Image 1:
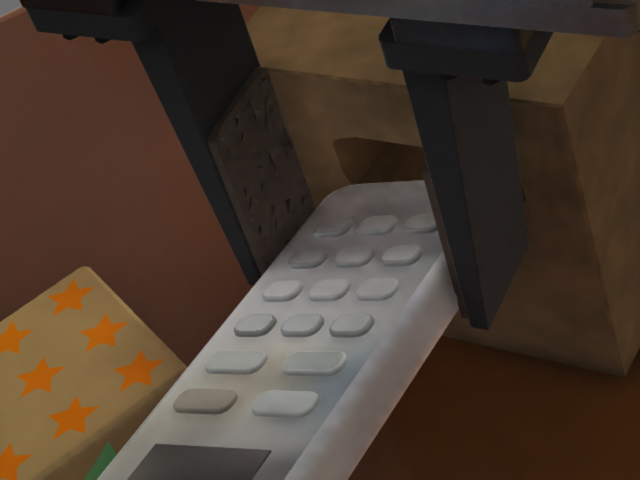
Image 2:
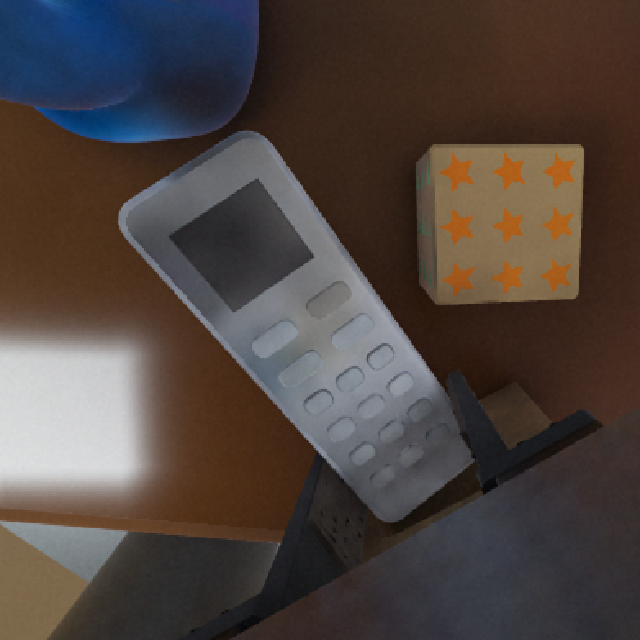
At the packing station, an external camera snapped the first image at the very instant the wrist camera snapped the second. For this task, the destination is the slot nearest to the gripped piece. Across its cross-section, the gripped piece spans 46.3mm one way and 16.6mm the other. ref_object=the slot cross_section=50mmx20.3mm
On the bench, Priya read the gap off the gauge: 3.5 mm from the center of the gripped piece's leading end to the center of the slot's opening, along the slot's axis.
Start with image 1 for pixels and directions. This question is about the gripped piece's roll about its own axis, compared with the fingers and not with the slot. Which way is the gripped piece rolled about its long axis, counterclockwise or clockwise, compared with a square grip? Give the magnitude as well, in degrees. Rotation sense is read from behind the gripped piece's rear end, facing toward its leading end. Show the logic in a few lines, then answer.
Across its leading end, its midline runs from (416,177) to (433,224)
Square in the fingers, that would run from (421,177) to (428,224)
So it's rolled about 12° counterclockwise
Final answer: counterclockwise, 12°

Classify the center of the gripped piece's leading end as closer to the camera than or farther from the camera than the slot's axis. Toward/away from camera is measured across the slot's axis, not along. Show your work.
Image 1: leading end at (425,201), slot at (428,178)
Image 2: leading end at (433,481), slot at (438,495)
Let g be the gap along the axis, d the offset away from image 1's camera, and s the offset to the right in image 1
s ≈ 2.2 mm
In image 1 it looks 4.9 mm out along the axis: 0.8 g + 0.6 d = 4.9
In image 2 it looks 0.9 mm across the axis (right is positive): 0.7 d - 0.71 s = 0.9
Solving: g = 3.5 mm, d = 3.5 mm
Final answer: farther

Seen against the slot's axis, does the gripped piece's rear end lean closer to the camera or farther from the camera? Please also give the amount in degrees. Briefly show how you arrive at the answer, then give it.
If it were straight, the gripped piece would be seen about 54° from end-on
It's seen about 42° from end-on
Its rear end leans 54 - 42 = 12° closer to the camera, so its leading end points farther from the camera
Final answer: closer, 12°

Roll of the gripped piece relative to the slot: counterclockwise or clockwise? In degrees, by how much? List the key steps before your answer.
Across its leading end, its midline runs from (416,177) to (433,224)
Matched to the slot, that would run from (420,177) to (429,224)
So it's rolled about 9° counterclockwise
Final answer: counterclockwise, 9°

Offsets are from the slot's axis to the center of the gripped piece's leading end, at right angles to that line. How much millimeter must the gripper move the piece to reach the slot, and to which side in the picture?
2.2 mm to the left
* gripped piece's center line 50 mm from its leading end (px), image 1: (332,327)
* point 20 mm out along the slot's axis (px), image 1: (389,237)
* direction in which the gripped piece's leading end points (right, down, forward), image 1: [0.44, -0.56, 0.70]
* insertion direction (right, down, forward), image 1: [0.48, -0.69, 0.54]
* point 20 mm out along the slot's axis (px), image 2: (414,452)
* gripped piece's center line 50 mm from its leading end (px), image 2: (360,390)
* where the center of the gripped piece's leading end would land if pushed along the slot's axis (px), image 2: (437,488)
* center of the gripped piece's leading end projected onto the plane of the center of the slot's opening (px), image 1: (431,191)

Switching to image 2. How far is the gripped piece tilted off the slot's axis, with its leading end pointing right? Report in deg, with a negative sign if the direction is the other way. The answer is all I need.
7

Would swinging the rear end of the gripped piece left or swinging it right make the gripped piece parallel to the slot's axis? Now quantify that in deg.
right, 7°
